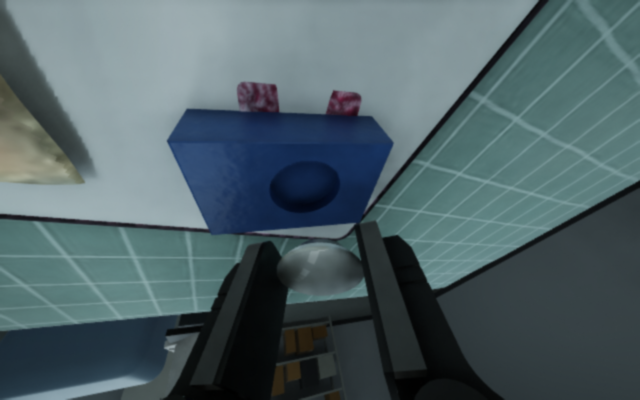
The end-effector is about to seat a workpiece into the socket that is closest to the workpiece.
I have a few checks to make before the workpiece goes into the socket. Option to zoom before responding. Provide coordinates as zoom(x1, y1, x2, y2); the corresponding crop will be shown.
zoom(140, 130, 370, 360)
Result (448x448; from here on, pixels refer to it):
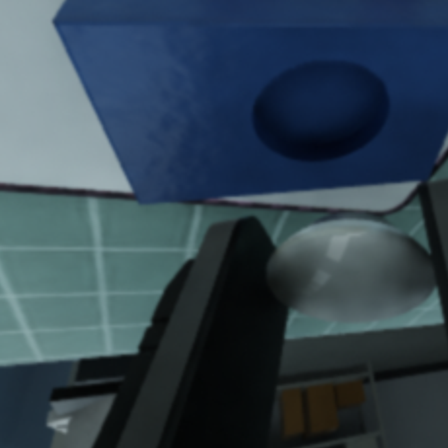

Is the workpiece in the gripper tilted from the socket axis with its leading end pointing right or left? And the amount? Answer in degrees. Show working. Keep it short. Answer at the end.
Leading end at (352, 244)
10 mm back along its center line: (351, 296)
If it were straight, that would be at (363, 298)
The difference has a component of 11.1 px left
At about 5.97 px/mm, that's 11.1 / 5.97 = 1.9 mm
Its rear end leans asin(1.9 / 10) = 11° that way, so its leading end points right
So: right, 11°

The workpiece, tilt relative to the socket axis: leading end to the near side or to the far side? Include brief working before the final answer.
If it were straight, the workpiece would be seen about 63° from end-on
It's seen about 55° from end-on
Its rear end leans 63 - 55 = 8° to the near side, so its leading end points to the far side
So: far side
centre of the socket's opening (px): (323, 116)
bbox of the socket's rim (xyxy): [252, 59, 389, 161]
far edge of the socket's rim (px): (332, 159)
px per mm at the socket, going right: 4.1
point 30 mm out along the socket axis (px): (344, 222)
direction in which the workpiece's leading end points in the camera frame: [0.01, -0.64, 0.77]
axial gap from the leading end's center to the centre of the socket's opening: 34.8 mm
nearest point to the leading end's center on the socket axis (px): (349, 245)
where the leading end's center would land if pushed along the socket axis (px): (325, 117)
